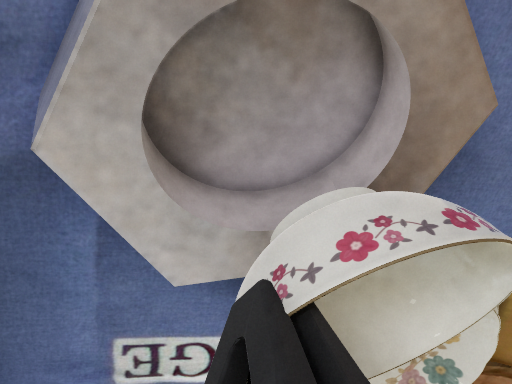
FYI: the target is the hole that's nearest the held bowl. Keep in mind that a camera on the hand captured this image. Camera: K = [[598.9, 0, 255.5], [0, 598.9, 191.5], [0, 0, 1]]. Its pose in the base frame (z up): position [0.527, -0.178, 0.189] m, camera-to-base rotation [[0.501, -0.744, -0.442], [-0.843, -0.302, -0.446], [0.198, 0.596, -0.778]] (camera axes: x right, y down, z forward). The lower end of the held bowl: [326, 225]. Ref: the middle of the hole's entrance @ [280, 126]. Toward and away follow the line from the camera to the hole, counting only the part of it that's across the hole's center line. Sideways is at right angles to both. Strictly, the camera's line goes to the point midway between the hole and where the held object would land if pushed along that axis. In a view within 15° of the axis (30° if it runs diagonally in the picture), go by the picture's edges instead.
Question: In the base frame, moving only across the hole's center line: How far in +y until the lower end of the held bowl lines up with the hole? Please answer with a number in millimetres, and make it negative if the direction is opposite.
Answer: 25.4

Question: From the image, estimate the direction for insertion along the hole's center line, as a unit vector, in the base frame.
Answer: [0.00, 0.00, -1.00]

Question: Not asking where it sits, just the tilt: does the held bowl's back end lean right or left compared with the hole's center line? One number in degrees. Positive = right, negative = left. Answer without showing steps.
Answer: 2

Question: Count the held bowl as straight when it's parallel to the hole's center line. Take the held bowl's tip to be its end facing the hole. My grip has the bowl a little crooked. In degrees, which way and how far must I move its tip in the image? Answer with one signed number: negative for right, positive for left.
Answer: -2°

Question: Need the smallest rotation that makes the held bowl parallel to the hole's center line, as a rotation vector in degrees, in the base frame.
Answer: [-16, 10, 0]

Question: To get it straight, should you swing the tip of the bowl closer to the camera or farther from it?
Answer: farther

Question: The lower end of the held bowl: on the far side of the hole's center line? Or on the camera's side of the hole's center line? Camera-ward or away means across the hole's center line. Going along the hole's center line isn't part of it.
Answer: far side

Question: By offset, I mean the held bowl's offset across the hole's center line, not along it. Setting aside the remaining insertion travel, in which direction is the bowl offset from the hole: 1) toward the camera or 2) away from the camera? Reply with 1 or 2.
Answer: 2
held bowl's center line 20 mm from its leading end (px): [352, 279]
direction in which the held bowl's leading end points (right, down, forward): [-0.33, -0.77, 0.54]
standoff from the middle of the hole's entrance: 14.9 mm
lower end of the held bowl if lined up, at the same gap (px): [292, 153]
